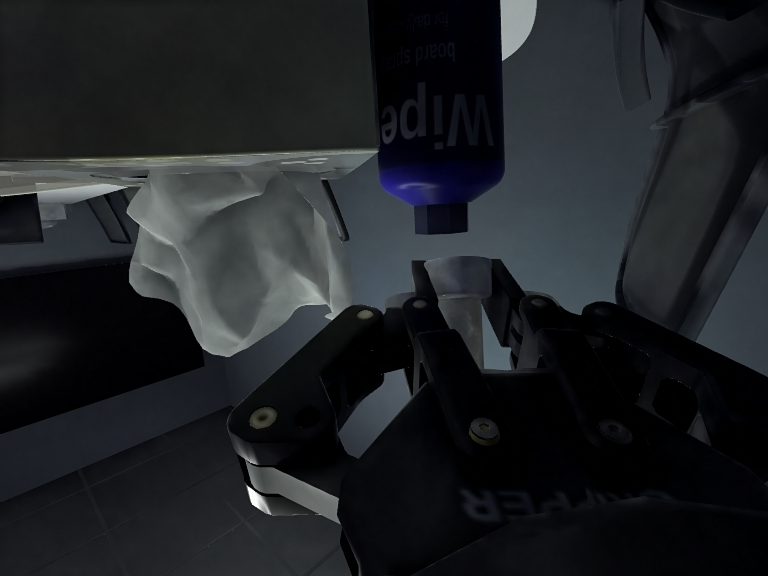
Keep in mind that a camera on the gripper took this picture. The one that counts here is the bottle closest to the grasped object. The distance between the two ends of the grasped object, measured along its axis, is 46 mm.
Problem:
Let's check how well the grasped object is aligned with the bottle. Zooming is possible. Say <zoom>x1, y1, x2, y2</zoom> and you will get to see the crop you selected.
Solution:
<zoom>390, 180, 550, 340</zoom>
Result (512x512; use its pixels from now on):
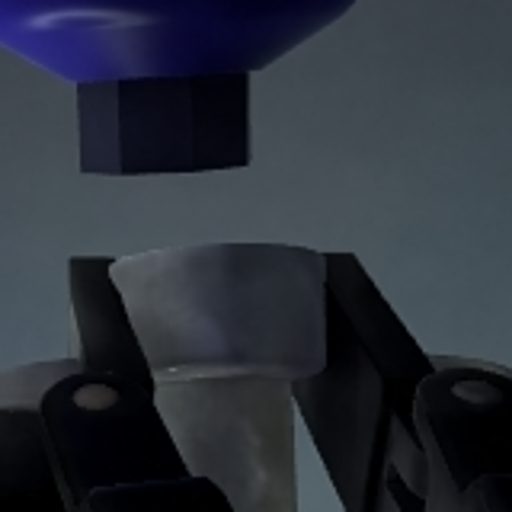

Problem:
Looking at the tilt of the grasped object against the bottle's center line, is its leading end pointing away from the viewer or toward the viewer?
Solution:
away

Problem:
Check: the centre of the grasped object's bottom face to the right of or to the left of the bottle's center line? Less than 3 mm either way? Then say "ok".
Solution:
right

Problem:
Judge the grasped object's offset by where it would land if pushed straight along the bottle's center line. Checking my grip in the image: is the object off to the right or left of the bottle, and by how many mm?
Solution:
Right, 5.9 mm

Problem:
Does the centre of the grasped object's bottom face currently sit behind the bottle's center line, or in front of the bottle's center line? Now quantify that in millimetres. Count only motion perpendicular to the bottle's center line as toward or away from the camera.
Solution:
Can't tell exactly from this view: somewhere between 14.0 mm in front and 9.0 mm behind. I'd look again from closer, or from another side.
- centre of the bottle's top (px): (166, 167)
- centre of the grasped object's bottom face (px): (214, 263)
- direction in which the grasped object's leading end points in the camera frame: [-0.02, -0.99, 0.12]
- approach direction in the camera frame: [-0.06, -0.98, -0.21]
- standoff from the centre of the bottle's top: 13.1 mm
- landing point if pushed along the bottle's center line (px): (212, 165)
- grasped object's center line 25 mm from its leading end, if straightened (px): (217, 442)
